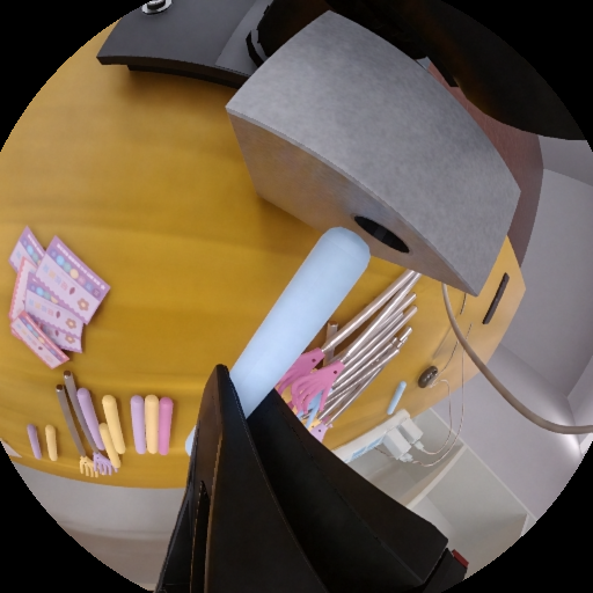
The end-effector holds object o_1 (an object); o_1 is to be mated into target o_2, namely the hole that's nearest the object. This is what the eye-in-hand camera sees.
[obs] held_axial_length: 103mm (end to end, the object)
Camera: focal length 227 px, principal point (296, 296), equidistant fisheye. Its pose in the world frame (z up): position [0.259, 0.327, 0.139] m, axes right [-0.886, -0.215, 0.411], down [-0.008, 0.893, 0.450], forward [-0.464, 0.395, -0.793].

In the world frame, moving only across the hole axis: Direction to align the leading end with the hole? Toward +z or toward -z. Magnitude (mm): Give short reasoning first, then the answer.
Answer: Move to the right ≈ 5.4 mm, along [-0.68, 0.26, 0.69]
Move further from the camera ≈ 1.1 mm, along [-0.64, 0.24, -0.73]
z: 5.4 × 0.69 + 1.1 × -0.73 = 2.9 mm
Answer: +z, 2.9 mm
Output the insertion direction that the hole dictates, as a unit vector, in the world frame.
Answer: [-0.35, -0.94, 0.00]
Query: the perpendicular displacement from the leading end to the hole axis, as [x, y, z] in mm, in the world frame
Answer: [-4.4, 1.6, 2.9]
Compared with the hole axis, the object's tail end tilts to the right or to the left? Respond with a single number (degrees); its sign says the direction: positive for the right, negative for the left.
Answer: -4
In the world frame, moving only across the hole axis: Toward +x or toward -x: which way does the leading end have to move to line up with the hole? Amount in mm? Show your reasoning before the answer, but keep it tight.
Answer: Move to the right ≈ 5.4 mm, along [-0.68, 0.26, 0.69]
Move further from the camera ≈ 1.1 mm, along [-0.64, 0.24, -0.73]
x: 5.4 × -0.68 + 1.1 × -0.64 = -4.4 mm
Answer: -x, 4.4 mm
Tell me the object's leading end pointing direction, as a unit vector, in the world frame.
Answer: [-0.38, -0.92, 0.06]
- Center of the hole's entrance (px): (381, 234)
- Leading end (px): (356, 234)
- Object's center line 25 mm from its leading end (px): (298, 315)
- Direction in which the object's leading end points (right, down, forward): [0.56, -0.79, -0.24]
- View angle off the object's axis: 82 degrees
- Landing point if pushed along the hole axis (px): (363, 222)
